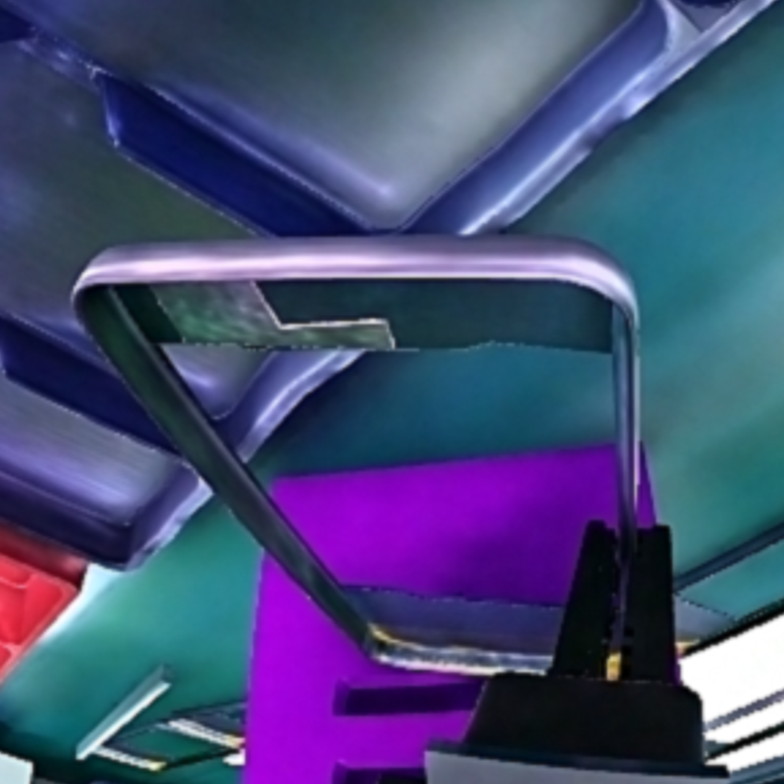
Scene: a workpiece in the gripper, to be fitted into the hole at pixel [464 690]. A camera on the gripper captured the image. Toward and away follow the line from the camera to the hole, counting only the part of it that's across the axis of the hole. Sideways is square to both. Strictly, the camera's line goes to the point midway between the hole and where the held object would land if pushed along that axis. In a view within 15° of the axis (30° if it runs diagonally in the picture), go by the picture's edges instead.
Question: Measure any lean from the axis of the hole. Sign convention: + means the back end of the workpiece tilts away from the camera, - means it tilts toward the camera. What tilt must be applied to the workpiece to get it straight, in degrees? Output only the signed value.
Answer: +3

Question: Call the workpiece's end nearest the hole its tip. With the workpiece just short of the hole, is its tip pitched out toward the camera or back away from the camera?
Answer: Back away from the camera

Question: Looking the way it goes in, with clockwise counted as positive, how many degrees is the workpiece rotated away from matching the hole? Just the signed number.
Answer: +10

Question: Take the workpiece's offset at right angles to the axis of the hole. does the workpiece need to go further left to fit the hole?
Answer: yes

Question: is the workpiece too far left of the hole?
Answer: no
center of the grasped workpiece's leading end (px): (502,665)
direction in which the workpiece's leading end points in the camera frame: [0.05, 0.60, 0.79]
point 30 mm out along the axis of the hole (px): (442,656)
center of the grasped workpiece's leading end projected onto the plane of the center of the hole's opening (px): (504,670)
